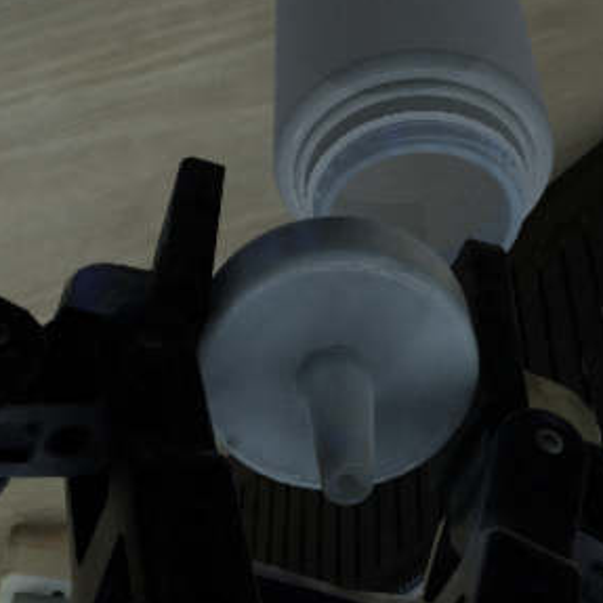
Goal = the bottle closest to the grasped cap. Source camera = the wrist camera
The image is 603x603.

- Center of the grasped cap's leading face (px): (332, 337)
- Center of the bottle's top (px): (419, 222)
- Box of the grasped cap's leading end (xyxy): [195, 215, 469, 448]
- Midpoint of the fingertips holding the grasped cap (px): (330, 236)
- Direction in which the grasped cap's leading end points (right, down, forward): [-0.03, -0.45, 0.89]
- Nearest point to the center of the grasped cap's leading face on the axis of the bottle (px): (435, 360)
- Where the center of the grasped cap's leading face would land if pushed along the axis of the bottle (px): (327, 200)

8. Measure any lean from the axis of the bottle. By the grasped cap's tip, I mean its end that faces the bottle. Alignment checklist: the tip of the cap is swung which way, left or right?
left

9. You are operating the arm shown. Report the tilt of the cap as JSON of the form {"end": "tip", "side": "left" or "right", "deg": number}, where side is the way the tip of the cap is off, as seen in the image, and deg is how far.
{"end": "tip", "side": "left", "deg": 3}

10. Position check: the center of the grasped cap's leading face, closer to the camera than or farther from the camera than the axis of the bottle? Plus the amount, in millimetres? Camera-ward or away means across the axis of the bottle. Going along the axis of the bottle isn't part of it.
Closer, 7 mm

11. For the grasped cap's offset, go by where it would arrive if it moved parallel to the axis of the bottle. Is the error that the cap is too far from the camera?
No

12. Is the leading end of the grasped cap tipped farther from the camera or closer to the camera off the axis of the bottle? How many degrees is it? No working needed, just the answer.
Farther, 16 degrees

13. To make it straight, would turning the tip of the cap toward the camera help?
Yes
